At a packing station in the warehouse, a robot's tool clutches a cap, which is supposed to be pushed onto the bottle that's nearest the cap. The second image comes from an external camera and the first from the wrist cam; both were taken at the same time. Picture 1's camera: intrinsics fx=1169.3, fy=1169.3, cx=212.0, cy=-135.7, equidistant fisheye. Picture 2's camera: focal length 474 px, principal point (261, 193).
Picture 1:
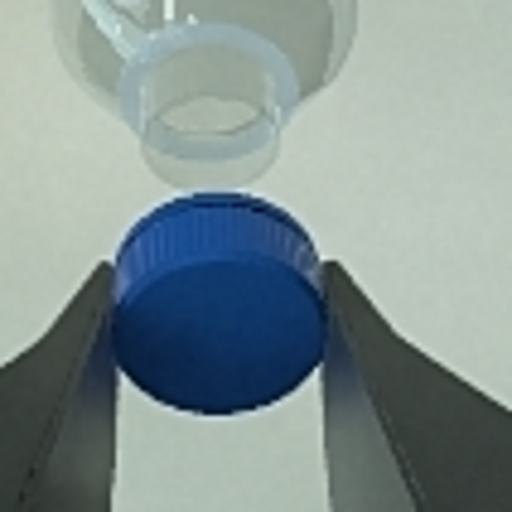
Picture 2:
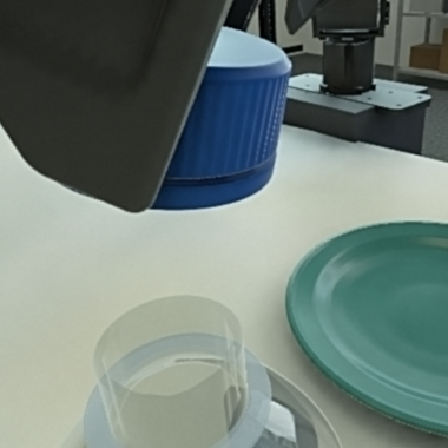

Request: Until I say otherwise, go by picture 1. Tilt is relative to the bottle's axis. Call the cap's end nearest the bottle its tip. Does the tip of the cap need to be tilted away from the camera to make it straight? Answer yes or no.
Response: no
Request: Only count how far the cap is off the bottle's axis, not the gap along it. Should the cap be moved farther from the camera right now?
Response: Yes
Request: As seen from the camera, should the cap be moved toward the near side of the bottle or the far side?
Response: far
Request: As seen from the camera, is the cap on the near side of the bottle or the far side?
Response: near
